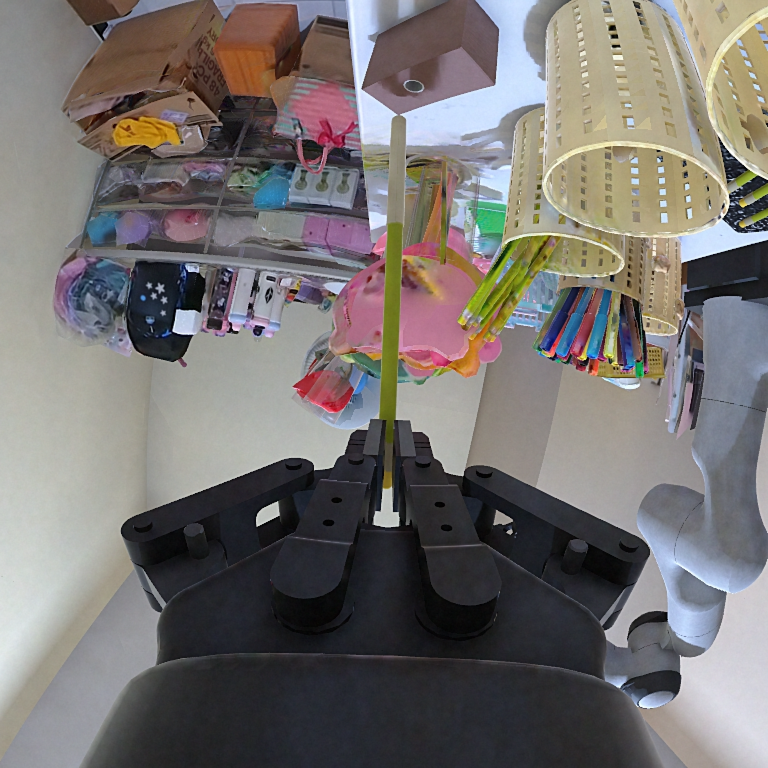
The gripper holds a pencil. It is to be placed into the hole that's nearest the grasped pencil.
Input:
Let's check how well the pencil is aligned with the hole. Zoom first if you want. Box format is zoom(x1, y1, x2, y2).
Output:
zoom(340, 70, 450, 180)
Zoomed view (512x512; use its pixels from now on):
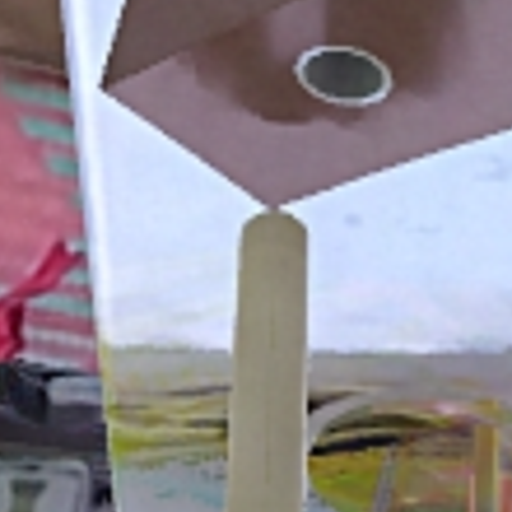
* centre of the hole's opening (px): (343, 75)
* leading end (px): (275, 224)
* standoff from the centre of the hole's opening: 0.0188 m
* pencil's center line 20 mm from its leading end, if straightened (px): (243, 368)
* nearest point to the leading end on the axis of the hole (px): (317, 198)
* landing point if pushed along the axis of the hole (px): (302, 102)
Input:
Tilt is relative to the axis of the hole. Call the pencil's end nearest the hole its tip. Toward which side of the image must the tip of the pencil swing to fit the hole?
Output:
Right
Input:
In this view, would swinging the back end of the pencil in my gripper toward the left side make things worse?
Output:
No
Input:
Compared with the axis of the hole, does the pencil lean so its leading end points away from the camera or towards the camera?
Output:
away
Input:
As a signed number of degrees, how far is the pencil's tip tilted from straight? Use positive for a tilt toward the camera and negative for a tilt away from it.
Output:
-5°
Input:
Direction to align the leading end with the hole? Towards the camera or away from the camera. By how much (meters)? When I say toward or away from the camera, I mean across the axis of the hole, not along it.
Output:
0.0064 m towards
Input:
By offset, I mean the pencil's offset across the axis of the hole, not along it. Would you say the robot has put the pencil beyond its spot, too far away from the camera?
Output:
Yes
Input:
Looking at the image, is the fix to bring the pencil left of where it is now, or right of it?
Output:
The fix is to bring it right.
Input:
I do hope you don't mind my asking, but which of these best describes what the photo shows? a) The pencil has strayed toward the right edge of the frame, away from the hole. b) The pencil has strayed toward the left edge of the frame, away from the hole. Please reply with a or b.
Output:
b
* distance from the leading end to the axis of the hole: 0.0074 m
